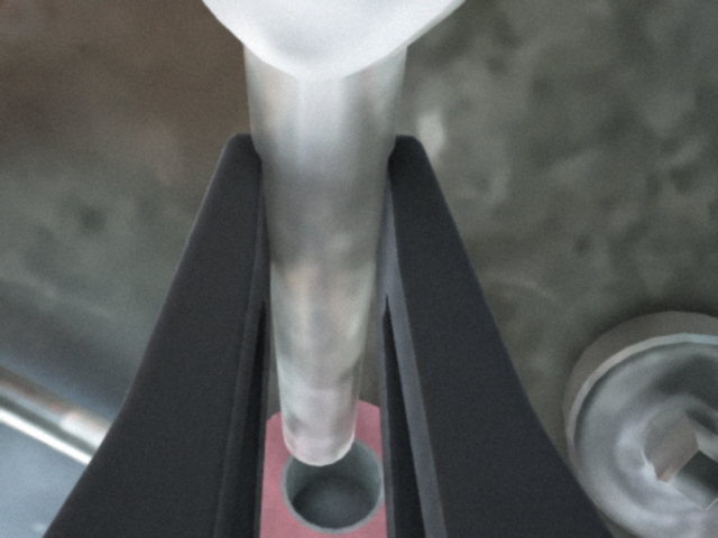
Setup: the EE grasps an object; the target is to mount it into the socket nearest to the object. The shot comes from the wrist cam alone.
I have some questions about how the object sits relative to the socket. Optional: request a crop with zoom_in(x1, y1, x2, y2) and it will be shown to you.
zoom_in(160, 168, 530, 538)
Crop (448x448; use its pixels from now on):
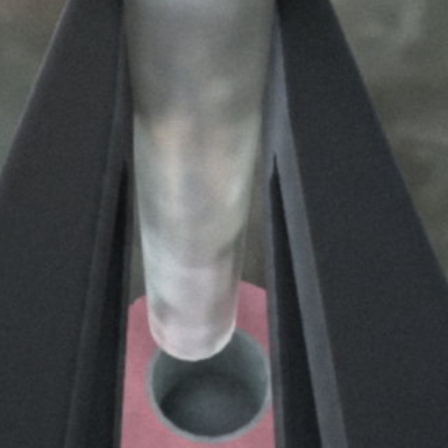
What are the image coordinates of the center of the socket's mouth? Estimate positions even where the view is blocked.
(210, 380)
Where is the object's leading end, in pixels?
(192, 322)
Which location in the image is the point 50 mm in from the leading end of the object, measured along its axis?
(195, 156)
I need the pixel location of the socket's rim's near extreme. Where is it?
(208, 437)
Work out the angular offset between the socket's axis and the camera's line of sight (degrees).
24°
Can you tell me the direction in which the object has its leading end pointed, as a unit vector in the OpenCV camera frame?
[-0.05, 0.52, 0.86]
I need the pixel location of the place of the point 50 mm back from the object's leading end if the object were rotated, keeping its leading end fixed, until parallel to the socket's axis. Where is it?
(197, 110)
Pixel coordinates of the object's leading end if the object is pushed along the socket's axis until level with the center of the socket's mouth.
(191, 363)
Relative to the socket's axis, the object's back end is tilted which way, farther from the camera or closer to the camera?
closer
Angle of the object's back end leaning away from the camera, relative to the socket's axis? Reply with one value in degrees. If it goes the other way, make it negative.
-7
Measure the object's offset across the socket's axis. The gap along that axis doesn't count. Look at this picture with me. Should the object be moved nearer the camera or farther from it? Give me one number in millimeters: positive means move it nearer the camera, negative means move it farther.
+2.6 mm
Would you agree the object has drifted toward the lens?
No
